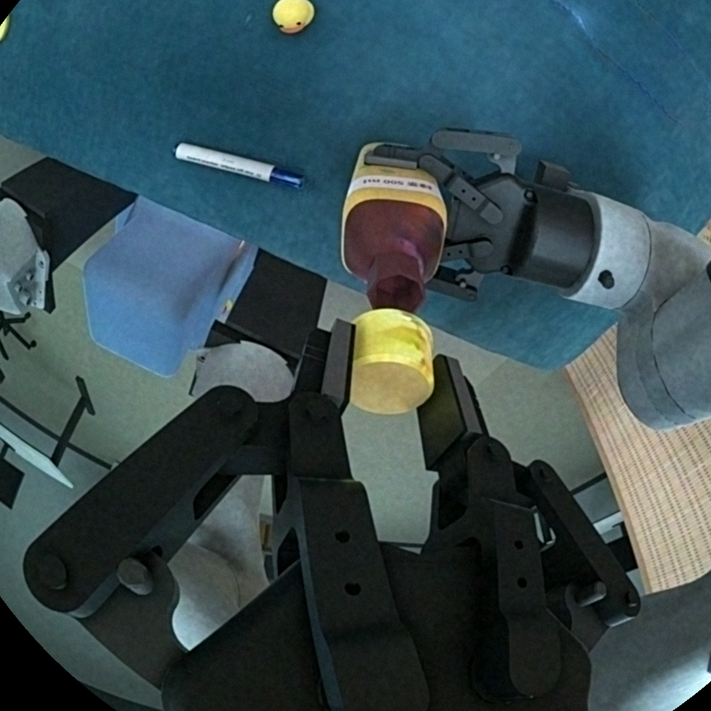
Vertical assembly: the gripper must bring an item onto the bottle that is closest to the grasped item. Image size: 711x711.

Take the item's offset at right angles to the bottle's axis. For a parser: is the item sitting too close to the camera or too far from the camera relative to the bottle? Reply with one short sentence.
It is too close to the camera.

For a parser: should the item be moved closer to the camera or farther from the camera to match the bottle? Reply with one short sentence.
It should be moved farther from the camera.

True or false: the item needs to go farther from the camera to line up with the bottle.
True

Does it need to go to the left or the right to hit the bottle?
right

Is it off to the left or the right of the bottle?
left

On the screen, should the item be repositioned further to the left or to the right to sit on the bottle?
It should be repositioned further to the right.

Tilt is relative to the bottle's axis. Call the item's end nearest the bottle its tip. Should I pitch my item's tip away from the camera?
No.
